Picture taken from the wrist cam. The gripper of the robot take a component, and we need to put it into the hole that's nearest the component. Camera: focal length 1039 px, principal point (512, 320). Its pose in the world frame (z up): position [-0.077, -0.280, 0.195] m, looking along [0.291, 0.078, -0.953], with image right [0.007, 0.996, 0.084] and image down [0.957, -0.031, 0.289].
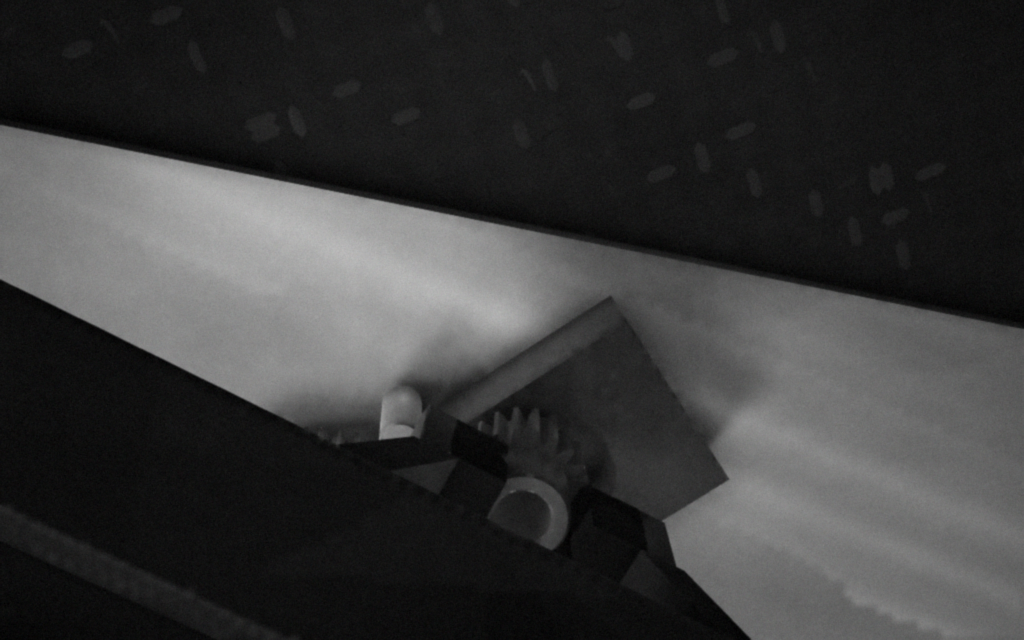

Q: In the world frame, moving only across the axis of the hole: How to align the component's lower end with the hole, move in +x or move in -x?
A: +x
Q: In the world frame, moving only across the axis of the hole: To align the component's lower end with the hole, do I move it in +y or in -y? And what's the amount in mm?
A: +y, 5.5 mm
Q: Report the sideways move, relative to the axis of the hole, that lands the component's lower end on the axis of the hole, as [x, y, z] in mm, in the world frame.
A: [3.9, 5.5, 0.0]
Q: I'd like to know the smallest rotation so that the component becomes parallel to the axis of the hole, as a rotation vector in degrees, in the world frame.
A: [-6, 1, 0]
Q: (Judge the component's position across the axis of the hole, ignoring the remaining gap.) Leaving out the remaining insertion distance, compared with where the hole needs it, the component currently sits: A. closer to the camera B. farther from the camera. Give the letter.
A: A
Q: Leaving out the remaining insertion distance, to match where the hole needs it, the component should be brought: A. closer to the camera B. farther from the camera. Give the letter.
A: B
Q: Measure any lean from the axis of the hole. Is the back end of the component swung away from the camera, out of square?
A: No
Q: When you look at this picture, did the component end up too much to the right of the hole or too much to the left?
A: left
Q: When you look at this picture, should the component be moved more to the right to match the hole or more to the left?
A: right
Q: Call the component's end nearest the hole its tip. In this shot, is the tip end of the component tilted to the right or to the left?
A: It's tilted to the right.
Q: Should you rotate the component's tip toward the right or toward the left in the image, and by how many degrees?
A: Toward the left, 5°
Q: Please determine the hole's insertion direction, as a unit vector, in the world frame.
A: [0.00, 0.00, -1.00]
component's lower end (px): (522, 466)
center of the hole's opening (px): (550, 478)
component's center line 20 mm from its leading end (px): (522, 517)
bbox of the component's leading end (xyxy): [460, 407, 585, 522]
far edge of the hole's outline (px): (564, 535)
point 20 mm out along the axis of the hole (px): (565, 530)
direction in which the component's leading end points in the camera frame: [0.01, -0.28, 0.96]
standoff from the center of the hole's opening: 2.8 mm
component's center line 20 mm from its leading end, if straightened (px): (534, 518)
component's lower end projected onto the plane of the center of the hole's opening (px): (521, 459)
